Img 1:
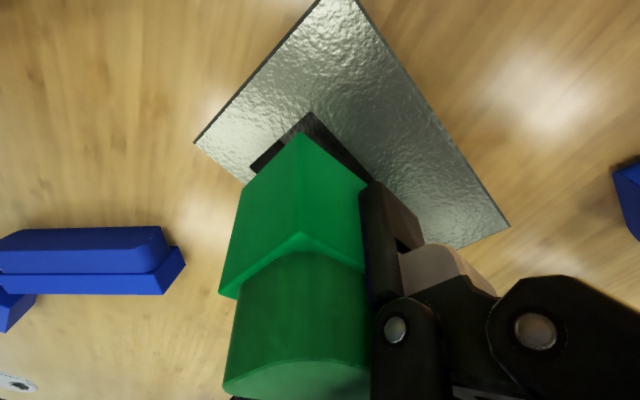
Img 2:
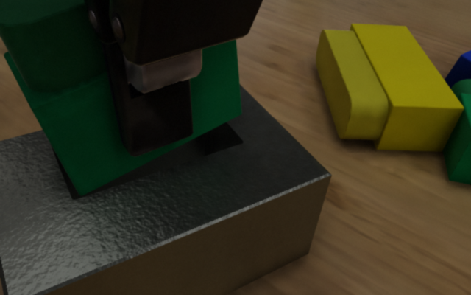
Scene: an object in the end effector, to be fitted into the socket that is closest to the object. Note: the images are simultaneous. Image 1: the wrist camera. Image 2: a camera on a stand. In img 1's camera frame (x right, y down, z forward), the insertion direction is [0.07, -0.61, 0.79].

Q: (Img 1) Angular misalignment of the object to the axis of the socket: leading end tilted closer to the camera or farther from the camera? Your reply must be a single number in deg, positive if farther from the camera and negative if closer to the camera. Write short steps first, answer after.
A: If it were straight, the object would be seen about 39° from end-on
It's seen about 46° from end-on
Its tail end leans 46 - 39 = 7° farther from the camera, so its leading end points closer to the camera
Answer: -7
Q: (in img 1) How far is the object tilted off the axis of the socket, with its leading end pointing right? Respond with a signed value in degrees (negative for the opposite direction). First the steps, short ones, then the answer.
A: Leading end at [336, 208]
50 mm back along its center line: [355, 354]
If it were straight, that would be at [330, 345]
The difference has a component of 25.9 px right
At about 4.22 px/mm, that's 25.9 / 4.22 = 6.1 mm
Its tail end leans asin(6.1 / 50) = 7° that way, so its leading end points left
Answer: -7
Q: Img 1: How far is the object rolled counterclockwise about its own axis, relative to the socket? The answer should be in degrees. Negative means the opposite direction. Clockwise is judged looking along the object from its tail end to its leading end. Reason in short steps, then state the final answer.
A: Across its leading end, its midline runs from [308, 229] to [368, 184]
Matched to the socket, that would run from [306, 228] to [370, 186]
So it's rolled about 4° counterclockwise
Answer: 4
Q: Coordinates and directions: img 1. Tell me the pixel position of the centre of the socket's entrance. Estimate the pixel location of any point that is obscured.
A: [337, 197]
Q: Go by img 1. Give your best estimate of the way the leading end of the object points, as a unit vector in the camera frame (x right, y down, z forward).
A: [-0.05, -0.69, 0.72]
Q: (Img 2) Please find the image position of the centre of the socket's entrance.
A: [148, 141]
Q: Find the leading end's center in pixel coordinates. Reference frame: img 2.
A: [147, 127]
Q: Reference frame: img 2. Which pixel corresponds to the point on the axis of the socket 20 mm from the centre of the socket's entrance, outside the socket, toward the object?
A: [144, 97]
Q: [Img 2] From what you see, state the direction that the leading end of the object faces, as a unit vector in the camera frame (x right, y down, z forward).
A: [0.07, 0.68, 0.73]
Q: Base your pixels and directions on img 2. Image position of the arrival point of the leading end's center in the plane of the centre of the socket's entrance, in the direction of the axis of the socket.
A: [149, 141]
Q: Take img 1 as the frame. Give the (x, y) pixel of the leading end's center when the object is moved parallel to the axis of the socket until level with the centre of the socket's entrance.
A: [336, 197]
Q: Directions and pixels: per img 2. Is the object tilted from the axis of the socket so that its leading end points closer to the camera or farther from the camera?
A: Farther
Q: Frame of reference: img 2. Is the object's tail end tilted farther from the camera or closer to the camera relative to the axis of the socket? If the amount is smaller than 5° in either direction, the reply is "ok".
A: ok
